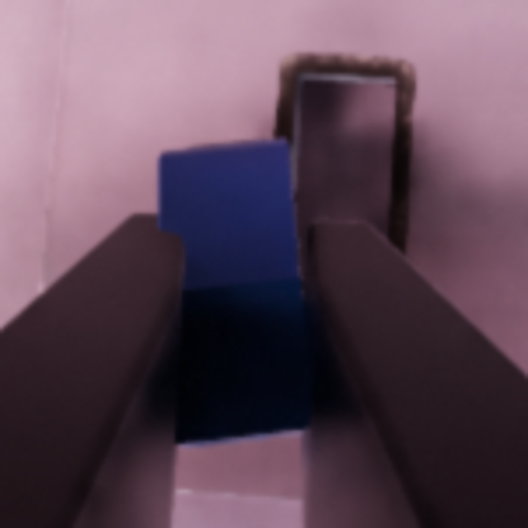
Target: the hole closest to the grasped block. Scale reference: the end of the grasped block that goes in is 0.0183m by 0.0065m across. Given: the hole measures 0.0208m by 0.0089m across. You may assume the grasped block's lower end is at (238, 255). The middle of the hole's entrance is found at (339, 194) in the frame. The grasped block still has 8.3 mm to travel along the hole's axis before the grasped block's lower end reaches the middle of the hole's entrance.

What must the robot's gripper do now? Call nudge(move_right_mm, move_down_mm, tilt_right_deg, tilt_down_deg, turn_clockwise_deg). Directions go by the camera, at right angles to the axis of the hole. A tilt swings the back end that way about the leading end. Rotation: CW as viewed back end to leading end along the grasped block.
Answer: nudge(7.8, -4.8, -6, -13, 9)
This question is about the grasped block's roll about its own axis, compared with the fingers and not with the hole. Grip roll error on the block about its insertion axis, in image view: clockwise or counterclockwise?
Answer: counterclockwise
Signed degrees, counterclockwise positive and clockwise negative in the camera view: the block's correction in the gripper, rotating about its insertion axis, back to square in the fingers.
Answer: -8°
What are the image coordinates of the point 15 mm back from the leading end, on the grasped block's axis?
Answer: (237, 309)
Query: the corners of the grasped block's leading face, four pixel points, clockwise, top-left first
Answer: (186, 146), (267, 137), (289, 363), (208, 373)
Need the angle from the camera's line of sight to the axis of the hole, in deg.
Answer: 2
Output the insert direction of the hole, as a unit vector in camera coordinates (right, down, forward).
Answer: [0.04, 0.20, 0.98]
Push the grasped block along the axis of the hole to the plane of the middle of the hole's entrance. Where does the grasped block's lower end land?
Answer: (248, 252)
